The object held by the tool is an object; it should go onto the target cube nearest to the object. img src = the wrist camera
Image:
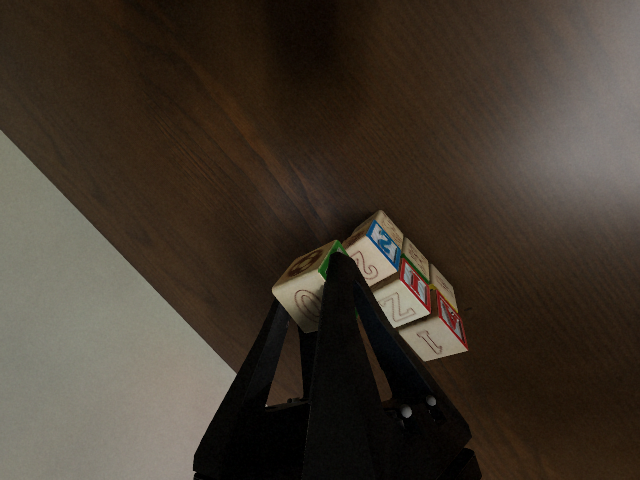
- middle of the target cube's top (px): (362,265)
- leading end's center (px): (330,269)
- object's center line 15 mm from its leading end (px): (321,286)
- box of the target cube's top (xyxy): [331, 235, 398, 292]
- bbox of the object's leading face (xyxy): [296, 237, 367, 296]
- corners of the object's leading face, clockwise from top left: (296,258), (337,237), (367,281), (324,296)
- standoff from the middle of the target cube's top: 18.7 mm
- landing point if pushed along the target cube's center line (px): (340,254)
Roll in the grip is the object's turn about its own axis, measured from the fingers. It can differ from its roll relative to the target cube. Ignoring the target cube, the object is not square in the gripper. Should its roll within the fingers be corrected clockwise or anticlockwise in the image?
Anticlockwise
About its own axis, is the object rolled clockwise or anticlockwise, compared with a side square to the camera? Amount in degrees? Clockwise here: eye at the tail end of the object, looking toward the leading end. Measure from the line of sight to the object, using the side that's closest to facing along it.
33° clockwise
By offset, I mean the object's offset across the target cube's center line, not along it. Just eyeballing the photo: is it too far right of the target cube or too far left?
It's too far left.
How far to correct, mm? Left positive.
-15.8 mm
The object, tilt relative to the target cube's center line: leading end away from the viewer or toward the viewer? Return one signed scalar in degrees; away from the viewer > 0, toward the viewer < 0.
-2
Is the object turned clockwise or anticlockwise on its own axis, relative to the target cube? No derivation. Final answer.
clockwise
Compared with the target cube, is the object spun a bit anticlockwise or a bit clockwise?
clockwise
